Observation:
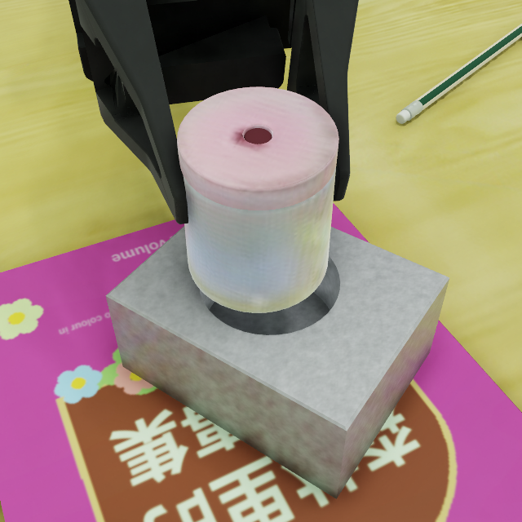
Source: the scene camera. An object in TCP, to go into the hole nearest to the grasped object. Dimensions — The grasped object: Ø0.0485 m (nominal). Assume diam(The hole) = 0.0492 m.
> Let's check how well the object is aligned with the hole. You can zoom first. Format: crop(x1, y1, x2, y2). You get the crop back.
crop(110, 90, 420, 400)
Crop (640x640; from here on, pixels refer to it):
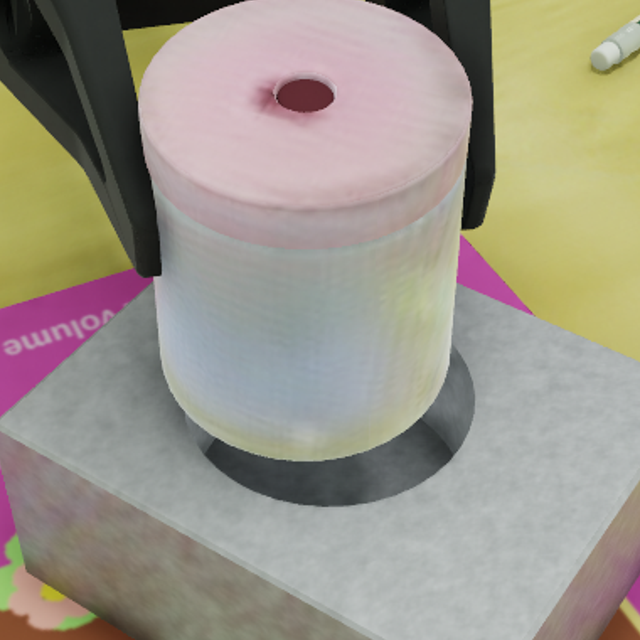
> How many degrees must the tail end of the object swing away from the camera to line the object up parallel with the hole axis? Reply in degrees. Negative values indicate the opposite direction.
4.2
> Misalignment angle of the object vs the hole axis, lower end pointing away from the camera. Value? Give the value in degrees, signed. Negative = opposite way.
4.2
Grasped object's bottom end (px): [305, 350]
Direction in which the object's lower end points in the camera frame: [0.00, 0.65, 0.76]
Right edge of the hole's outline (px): [474, 392]
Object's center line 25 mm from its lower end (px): [305, 245]
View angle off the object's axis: 41.0 degrees
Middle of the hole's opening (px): [329, 393]
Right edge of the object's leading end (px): [448, 350]
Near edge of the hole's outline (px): [330, 507]
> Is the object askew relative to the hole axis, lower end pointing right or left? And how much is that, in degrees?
0.6 degrees left
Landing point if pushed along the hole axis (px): [305, 372]
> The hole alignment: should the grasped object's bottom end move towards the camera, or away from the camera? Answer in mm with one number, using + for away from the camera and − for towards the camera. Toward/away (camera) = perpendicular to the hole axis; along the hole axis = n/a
-4.9
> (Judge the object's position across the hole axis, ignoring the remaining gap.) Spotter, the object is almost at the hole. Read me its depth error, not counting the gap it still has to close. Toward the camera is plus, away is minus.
-4.9 mm
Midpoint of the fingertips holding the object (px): [317, 232]
